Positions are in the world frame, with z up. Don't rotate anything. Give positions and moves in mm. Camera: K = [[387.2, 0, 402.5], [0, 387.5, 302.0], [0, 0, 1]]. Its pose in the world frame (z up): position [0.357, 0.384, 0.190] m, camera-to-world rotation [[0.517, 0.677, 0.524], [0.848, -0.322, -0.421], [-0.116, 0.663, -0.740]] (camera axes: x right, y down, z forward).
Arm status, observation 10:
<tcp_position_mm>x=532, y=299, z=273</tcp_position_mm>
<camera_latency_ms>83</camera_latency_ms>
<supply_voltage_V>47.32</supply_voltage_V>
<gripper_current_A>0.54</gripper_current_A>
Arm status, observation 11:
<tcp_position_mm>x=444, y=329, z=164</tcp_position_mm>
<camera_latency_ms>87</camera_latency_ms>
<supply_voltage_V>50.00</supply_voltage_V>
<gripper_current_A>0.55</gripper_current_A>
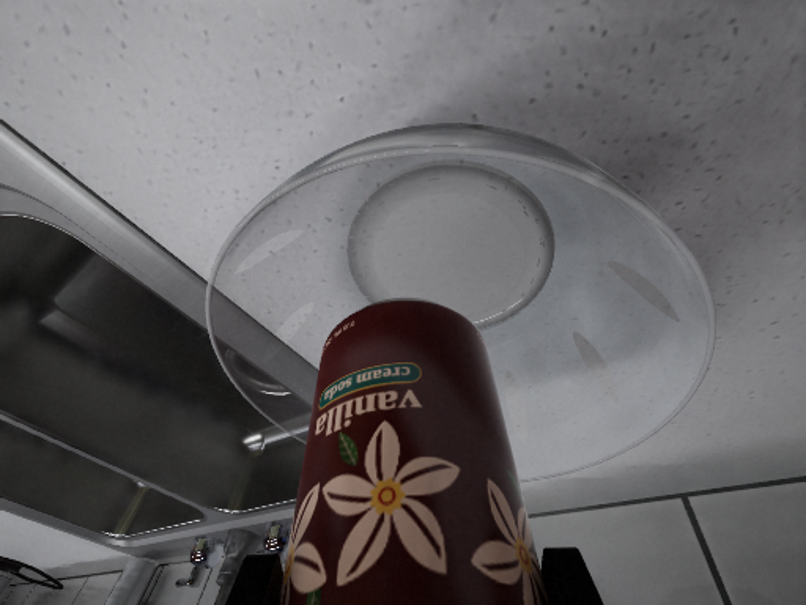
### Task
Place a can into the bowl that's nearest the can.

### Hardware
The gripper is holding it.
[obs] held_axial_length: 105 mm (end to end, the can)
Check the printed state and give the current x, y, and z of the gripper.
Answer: x=444, y=329, z=164
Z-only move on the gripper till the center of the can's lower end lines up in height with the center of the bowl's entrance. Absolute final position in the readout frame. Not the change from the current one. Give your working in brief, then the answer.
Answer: Now at x=444, y=329, z=164
Move by x=0, y=0, z=-7
x: 444 + 0 = 444
y: 329 + 0 = 329
z: 164 - 7 = 157
Final answer: x=444, y=329, z=157
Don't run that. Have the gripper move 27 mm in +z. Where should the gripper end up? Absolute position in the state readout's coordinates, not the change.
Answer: x=444, y=329, z=191
